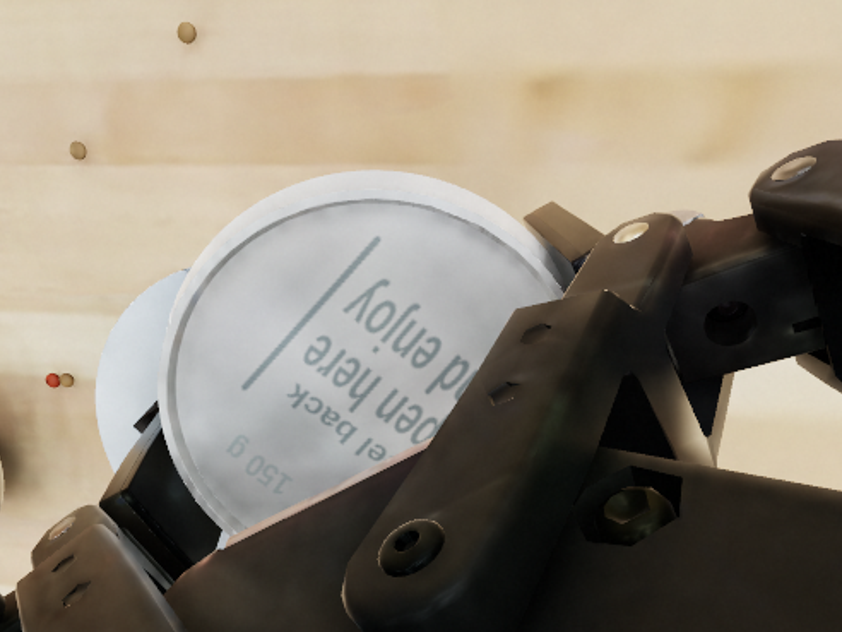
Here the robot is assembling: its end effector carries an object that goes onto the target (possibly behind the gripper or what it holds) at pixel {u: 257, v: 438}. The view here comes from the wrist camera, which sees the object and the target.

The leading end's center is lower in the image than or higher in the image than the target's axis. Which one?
higher

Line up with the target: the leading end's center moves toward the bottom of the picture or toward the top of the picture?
down

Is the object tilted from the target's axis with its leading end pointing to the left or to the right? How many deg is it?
11 deg left
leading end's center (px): (377, 391)
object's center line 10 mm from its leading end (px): (376, 412)
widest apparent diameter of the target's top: 358 px
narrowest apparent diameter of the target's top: 297 px
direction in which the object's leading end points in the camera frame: [-0.02, -0.36, 0.93]
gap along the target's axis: 7 mm
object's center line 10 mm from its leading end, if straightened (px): (365, 412)
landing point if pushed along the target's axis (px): (385, 377)
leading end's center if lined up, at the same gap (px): (244, 454)
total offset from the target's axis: 32 mm
